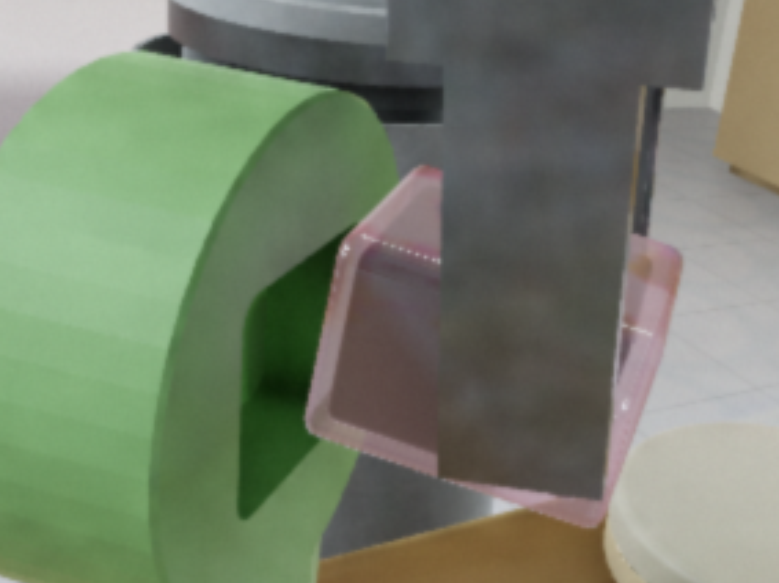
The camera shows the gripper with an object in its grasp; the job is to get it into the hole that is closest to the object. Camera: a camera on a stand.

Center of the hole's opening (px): (304, 363)
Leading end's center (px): (362, 290)
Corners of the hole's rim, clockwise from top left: (244, 303), (364, 215), (350, 407), (236, 532)
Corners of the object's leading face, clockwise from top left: (336, 238), (421, 155), (381, 330), (296, 441)
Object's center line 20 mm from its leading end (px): (531, 347)
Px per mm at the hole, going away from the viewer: 3.2
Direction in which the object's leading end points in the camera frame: [-0.95, -0.32, 0.05]
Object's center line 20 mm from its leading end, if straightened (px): (533, 329)
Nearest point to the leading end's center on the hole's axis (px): (346, 373)
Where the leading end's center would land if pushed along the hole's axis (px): (320, 280)

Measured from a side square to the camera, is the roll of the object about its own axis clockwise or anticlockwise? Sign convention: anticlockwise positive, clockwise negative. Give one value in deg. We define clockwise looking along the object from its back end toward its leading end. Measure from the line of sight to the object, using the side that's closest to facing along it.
+28

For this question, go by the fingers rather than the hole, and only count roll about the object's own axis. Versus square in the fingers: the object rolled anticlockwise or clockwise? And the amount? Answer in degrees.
3 deg anticlockwise

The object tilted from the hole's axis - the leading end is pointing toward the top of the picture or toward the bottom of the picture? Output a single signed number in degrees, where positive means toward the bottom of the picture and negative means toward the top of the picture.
-5

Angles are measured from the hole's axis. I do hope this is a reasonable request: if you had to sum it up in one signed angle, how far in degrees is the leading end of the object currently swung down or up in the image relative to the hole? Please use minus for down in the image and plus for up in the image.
+5°

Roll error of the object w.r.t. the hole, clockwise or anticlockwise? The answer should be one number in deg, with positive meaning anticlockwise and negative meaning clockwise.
+2

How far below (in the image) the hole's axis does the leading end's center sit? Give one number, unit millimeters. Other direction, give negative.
-9.5

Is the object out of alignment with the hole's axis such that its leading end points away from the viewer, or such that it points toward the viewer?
Toward

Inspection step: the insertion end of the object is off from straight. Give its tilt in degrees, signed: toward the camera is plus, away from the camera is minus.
7°
